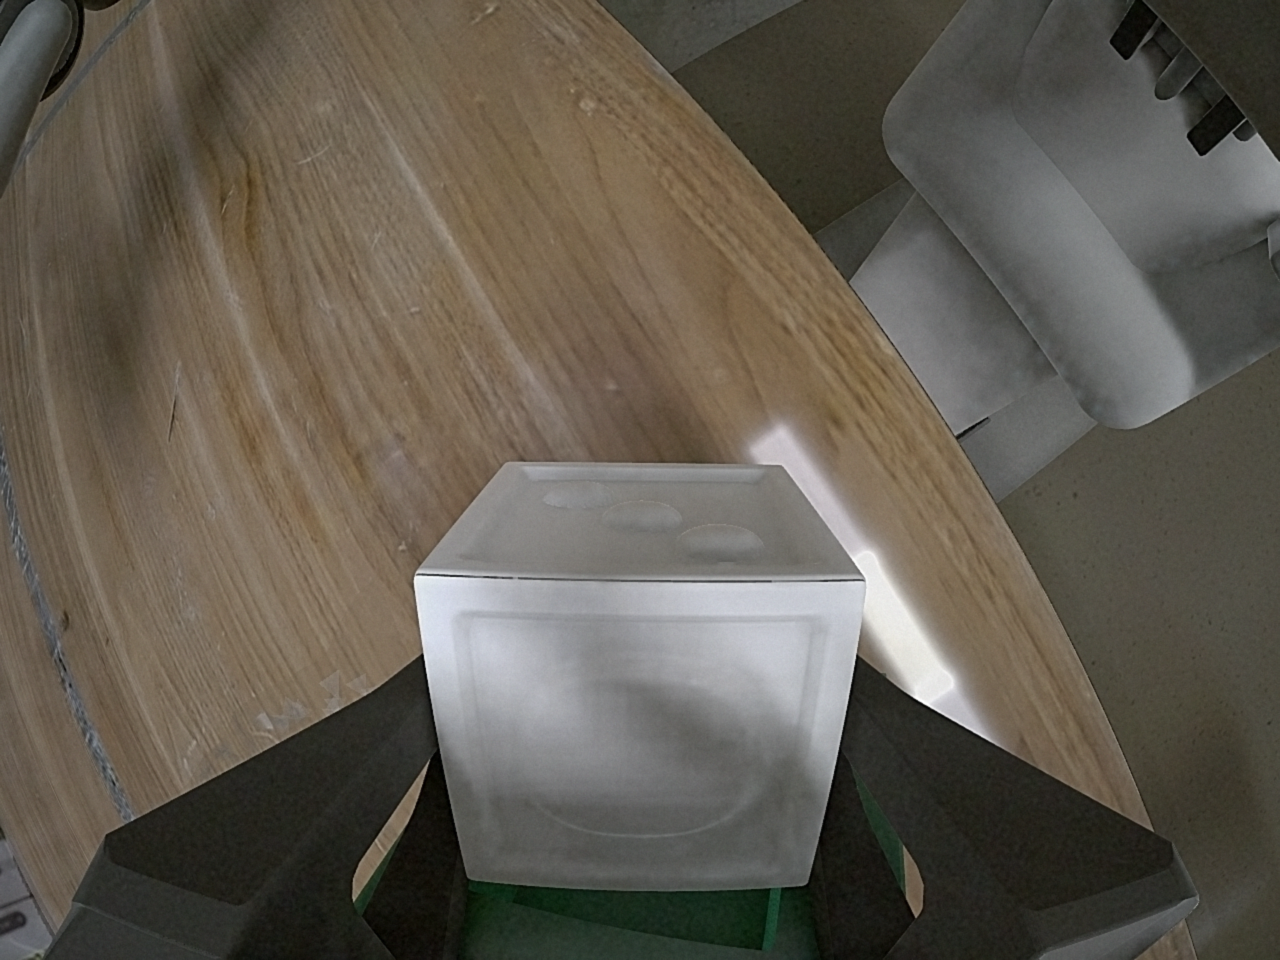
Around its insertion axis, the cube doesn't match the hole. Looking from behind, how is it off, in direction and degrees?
Counter-clockwise by 12.7°
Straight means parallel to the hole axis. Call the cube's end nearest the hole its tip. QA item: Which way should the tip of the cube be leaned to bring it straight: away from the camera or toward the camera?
The tip should be leaned 4.8° away from the camera.
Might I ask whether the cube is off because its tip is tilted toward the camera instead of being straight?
Yes
